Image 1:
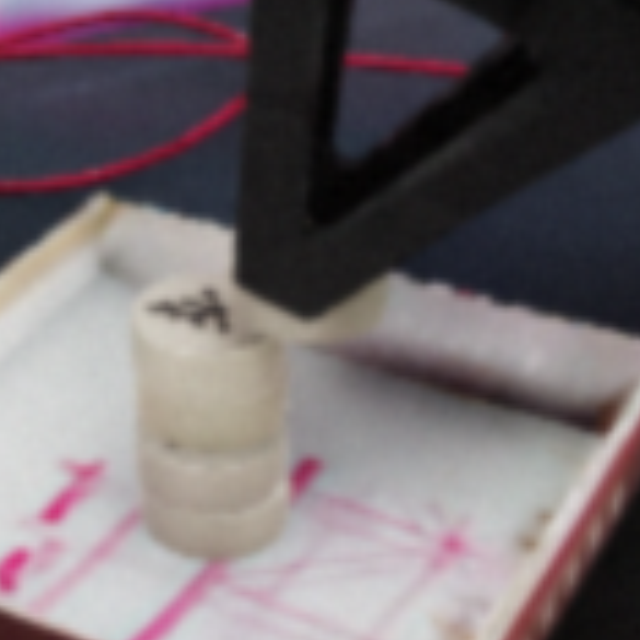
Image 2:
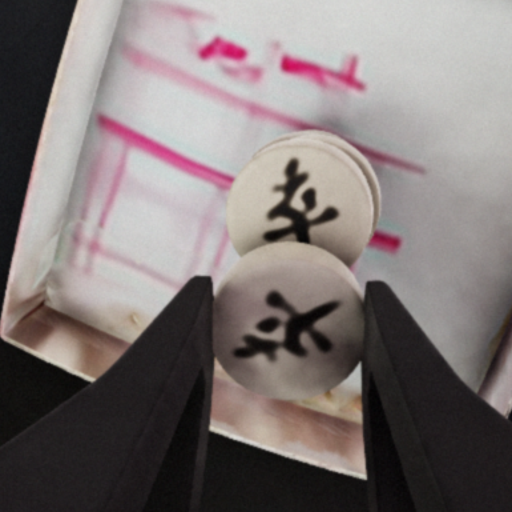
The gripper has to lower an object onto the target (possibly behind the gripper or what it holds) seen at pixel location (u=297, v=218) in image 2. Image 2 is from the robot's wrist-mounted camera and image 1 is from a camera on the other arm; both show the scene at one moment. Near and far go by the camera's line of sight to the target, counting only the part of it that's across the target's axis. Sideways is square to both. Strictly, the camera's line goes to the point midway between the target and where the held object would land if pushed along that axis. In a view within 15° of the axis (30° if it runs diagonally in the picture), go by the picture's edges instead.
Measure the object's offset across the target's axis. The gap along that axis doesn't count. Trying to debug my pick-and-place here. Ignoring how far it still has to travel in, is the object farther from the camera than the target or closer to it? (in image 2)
Farther
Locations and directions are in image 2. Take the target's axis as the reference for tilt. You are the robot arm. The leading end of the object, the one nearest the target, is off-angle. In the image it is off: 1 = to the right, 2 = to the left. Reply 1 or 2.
2
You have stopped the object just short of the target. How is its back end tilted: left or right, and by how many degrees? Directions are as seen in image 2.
Right, 6°
